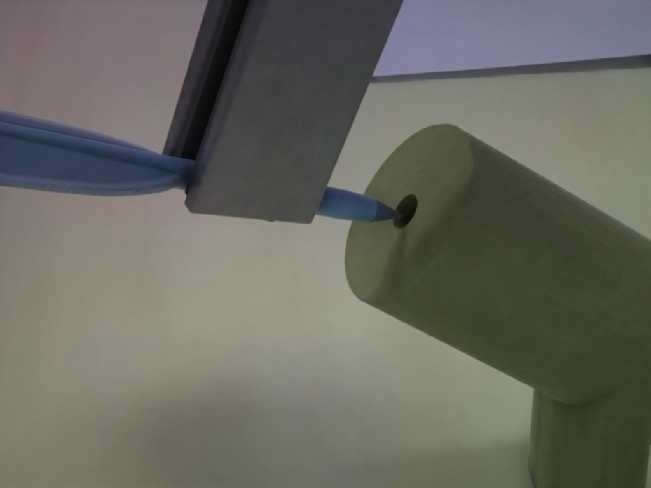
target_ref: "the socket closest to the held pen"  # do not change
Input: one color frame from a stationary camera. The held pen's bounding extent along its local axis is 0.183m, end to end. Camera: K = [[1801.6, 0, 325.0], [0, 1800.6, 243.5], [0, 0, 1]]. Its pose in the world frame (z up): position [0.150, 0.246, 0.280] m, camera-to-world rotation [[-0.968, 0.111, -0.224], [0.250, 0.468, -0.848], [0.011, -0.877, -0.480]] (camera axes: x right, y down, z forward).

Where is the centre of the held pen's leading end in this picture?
(402, 215)

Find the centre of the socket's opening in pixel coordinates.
(405, 211)

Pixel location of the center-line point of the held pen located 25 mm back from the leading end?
(312, 199)

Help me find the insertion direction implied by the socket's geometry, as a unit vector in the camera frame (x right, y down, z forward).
[0.79, 0.41, 0.46]

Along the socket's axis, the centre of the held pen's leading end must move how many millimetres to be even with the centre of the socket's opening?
1.4 mm

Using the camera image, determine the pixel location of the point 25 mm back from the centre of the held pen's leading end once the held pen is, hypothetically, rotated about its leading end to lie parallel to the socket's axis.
(316, 169)

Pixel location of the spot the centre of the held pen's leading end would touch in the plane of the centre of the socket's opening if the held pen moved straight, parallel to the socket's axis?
(406, 218)

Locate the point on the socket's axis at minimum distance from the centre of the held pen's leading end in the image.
(400, 209)

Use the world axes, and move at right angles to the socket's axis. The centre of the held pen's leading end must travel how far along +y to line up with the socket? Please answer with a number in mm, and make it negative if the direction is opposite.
-2.5

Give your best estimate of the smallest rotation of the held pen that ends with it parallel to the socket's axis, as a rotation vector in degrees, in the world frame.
[7, -12, -10]

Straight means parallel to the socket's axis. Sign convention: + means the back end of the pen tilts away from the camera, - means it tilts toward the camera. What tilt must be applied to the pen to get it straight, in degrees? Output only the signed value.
+9

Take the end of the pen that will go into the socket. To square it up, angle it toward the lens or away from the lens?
Toward the lens

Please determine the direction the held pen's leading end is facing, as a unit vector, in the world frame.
[-0.90, -0.21, -0.38]

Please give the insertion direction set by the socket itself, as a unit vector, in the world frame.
[-0.82, 0.00, -0.57]

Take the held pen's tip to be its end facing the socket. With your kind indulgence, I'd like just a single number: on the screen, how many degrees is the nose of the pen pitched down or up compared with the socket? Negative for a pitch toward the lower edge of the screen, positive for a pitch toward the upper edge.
+15°

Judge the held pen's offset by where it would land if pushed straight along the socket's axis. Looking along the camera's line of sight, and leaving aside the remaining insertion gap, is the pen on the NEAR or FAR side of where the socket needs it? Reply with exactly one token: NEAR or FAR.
NEAR

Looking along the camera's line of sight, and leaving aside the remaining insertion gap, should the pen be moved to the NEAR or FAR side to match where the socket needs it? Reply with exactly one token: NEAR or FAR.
FAR
